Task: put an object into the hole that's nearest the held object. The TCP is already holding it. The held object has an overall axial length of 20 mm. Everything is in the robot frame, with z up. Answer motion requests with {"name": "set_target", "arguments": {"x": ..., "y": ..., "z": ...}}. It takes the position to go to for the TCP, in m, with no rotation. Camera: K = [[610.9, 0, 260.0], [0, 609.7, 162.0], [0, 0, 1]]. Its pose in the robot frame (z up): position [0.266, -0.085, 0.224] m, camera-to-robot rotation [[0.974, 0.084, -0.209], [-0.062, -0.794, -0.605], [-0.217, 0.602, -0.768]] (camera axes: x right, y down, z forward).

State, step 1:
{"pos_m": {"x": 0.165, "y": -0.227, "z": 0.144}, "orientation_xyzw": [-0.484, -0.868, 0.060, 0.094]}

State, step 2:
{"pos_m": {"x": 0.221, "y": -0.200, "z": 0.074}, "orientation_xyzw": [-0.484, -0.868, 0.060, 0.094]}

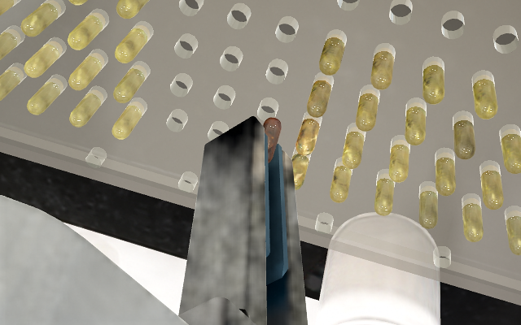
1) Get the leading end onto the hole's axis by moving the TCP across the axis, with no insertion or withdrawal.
{"name": "set_target", "arguments": {"x": 0.217, "y": -0.202, "z": 0.074}}

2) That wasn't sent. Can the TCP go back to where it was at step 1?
{"name": "set_target", "arguments": {"x": 0.165, "y": -0.227, "z": 0.144}}
